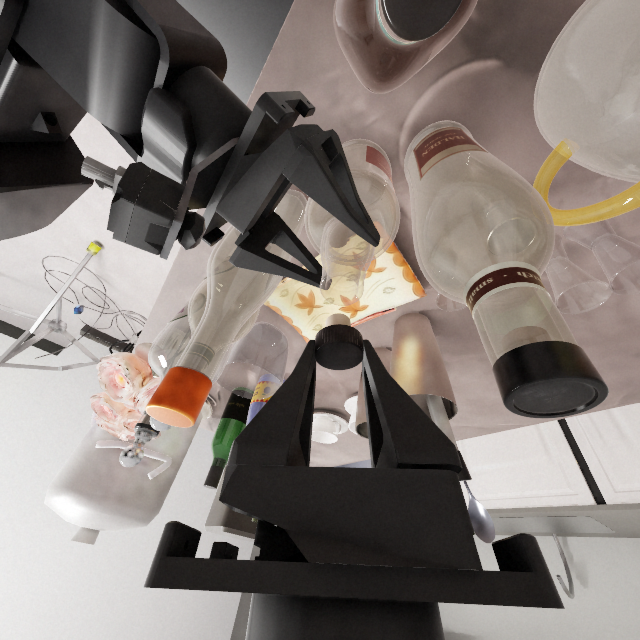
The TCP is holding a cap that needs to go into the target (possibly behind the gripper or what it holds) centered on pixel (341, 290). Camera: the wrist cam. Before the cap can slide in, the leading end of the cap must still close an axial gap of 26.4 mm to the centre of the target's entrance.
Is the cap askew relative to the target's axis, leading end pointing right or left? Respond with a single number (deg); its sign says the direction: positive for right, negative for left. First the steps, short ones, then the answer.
Leading end at [338, 321]
20 mm back along its center line: [338, 346]
If it were straight, that would be at [334, 346]
The difference has a component of 4.2 px right
At about 1.75 px/mm, that's 4.2 / 1.75 = 2.4 mm
Its rear end leans asin(2.4 / 20) = 7° that way, so its leading end points left
Answer: -7
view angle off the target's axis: 40 degrees
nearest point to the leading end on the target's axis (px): [337, 317]
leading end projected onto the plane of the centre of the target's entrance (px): [342, 293]
